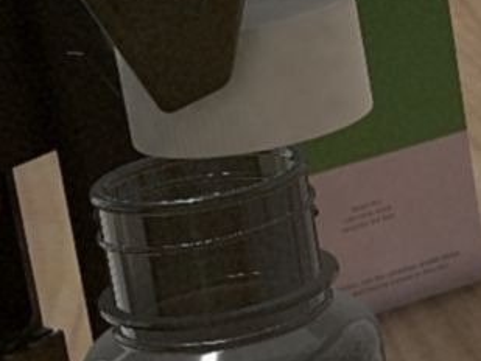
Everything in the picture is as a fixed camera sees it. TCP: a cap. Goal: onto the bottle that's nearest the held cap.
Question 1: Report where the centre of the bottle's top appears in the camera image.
[198, 171]
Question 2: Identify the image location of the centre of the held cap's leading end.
[253, 123]
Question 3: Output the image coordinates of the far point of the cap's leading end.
[247, 98]
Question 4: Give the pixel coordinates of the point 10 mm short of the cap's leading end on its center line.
[242, 60]
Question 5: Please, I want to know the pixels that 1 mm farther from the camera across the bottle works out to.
1.6
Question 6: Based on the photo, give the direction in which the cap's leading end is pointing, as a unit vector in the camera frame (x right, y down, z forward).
[0.15, 0.94, 0.30]
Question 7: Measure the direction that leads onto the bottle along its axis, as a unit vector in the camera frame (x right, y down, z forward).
[0.13, 0.94, 0.31]
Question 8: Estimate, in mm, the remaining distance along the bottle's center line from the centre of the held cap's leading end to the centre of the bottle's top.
3.2 mm
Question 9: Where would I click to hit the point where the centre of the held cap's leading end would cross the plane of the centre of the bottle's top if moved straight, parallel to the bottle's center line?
[256, 143]
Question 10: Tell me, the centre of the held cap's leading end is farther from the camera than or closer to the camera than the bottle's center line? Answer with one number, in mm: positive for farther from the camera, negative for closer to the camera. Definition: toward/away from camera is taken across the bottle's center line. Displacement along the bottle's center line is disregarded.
10.9
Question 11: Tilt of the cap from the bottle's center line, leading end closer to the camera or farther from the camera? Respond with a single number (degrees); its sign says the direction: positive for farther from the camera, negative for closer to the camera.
0
